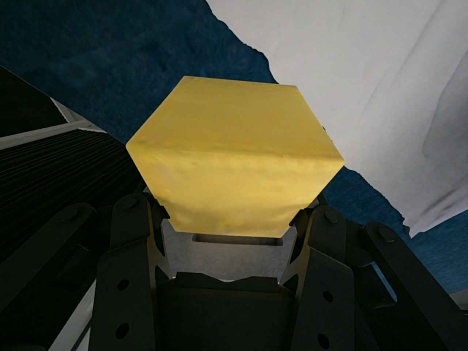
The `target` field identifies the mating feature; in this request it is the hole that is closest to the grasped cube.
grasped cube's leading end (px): (231, 192)
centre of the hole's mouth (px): (239, 201)
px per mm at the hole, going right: 1.0
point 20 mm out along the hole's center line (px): (240, 192)
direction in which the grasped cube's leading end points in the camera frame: [-0.07, 0.66, 0.75]
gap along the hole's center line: 26.1 mm
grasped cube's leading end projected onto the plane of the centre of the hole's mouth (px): (230, 204)
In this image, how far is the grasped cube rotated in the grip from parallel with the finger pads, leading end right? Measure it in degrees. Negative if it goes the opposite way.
-0.7
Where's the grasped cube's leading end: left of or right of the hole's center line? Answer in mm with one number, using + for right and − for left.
-8.0
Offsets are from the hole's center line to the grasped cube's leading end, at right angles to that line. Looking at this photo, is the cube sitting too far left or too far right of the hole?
It's sitting too far left.
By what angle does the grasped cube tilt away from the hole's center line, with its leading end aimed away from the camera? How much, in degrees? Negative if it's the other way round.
-8.0
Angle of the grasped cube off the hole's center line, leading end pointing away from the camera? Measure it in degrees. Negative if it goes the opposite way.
-8.0
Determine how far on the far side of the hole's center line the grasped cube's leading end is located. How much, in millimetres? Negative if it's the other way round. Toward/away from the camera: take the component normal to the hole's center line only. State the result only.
-4.5
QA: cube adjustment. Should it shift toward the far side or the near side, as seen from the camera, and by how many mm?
Far side, 4.5 mm
